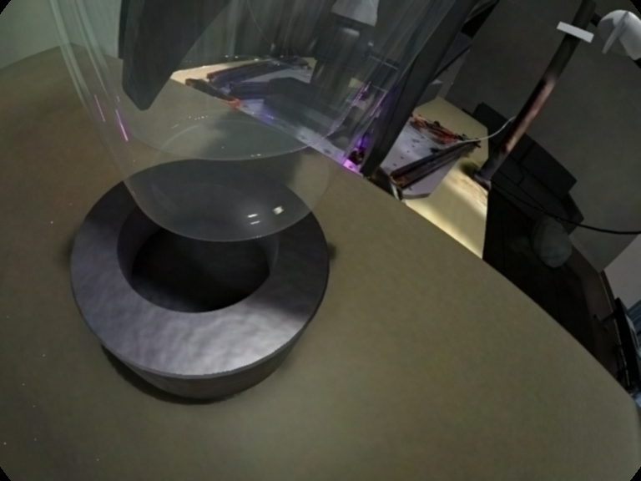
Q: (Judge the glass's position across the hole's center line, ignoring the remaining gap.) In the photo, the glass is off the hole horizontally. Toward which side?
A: The right side

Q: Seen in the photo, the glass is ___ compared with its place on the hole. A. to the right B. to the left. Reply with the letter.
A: A

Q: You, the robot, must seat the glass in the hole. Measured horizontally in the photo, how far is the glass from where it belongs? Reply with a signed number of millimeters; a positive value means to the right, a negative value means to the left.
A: +9 mm

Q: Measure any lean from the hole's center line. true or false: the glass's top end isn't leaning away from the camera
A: true

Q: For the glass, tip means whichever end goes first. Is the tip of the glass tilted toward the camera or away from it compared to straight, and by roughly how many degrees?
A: Away from the camera, 5°

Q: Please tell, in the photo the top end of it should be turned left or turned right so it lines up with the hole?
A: right

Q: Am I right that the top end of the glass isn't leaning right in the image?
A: Yes

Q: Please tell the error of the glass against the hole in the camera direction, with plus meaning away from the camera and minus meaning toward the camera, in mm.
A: -4 mm
